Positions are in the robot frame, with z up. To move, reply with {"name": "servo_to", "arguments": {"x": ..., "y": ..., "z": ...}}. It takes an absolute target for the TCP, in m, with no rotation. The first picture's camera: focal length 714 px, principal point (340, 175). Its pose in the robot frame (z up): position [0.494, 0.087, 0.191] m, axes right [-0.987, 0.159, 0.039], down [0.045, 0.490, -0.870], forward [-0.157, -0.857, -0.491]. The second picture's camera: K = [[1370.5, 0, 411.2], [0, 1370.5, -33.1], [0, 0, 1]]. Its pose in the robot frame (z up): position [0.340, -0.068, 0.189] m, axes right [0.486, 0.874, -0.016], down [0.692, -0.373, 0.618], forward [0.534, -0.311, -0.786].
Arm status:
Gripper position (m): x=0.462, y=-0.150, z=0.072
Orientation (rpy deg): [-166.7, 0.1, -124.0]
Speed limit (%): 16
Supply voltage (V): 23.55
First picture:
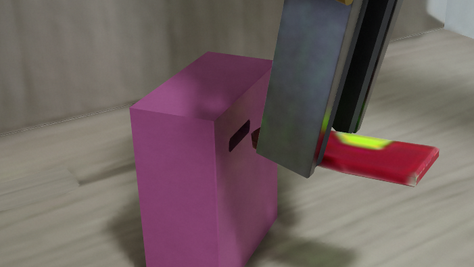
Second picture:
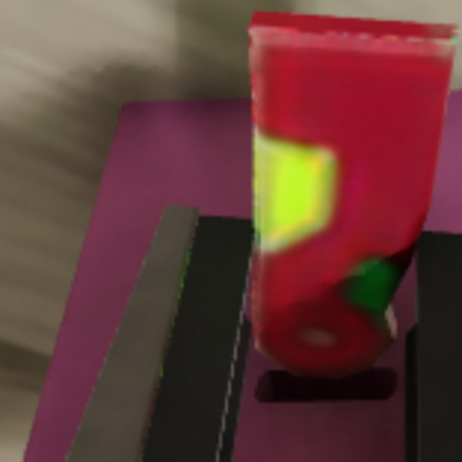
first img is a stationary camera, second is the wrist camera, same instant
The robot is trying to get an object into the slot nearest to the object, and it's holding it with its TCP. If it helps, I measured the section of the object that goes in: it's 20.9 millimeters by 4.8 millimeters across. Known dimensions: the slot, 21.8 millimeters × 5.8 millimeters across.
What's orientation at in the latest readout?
[-166.7, 0.1, -124.0]
